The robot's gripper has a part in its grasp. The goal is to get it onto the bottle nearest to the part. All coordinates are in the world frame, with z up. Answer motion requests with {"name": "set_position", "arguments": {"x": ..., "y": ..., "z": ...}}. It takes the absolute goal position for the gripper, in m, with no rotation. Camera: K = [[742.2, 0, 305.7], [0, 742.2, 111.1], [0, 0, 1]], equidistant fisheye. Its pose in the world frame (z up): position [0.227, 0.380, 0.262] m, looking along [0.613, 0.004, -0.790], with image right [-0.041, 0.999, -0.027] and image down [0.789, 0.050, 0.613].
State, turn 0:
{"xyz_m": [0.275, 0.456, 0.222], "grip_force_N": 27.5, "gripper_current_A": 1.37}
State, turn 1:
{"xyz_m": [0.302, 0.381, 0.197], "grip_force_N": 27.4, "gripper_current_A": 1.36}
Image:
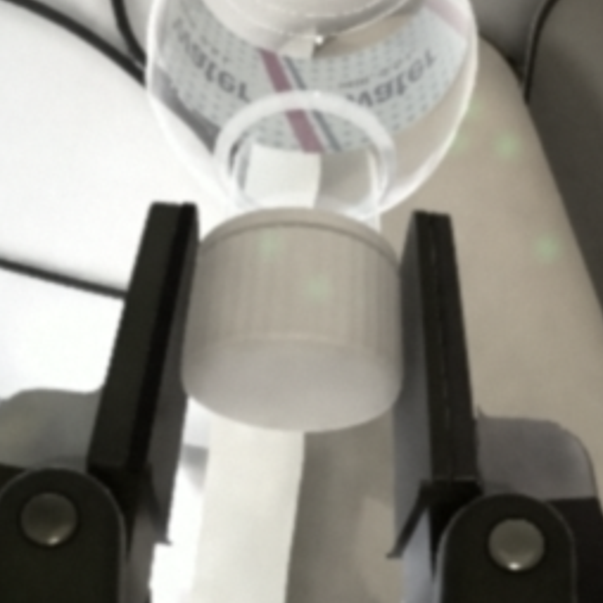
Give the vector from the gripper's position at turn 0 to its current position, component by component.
[0.027, -0.075, -0.025]
